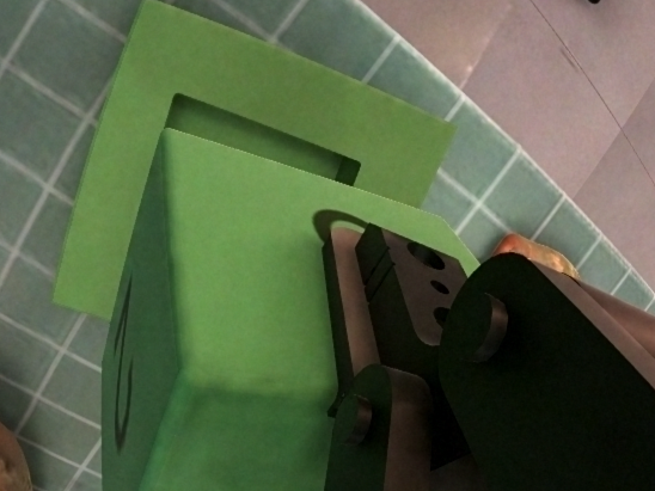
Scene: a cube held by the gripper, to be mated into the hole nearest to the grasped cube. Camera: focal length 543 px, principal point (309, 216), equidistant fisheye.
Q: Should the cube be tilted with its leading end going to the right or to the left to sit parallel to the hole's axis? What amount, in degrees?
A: 0°

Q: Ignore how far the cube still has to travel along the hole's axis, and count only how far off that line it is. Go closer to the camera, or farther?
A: Farther.

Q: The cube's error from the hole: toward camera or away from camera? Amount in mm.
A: Toward camera, 9.6 mm.

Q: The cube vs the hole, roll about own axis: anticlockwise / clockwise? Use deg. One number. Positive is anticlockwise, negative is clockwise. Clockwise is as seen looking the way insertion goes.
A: 0

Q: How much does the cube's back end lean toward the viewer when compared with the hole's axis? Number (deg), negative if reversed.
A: -13

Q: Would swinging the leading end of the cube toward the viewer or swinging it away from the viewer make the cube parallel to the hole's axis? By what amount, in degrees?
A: 13° away

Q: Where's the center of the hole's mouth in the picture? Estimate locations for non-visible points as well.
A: (241, 215)

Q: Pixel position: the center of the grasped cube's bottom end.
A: (266, 291)

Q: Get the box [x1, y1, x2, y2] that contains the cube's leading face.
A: [87, 124, 451, 394]

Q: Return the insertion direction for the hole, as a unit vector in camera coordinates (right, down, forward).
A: [-0.21, -0.34, 0.92]

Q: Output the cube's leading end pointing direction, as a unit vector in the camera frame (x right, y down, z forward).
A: [-0.26, -0.53, 0.81]

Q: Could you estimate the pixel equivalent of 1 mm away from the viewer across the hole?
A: 2.4

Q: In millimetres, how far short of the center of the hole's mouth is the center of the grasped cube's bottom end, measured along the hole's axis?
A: 80.6 mm

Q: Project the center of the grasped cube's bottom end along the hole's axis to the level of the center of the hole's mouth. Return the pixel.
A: (237, 192)
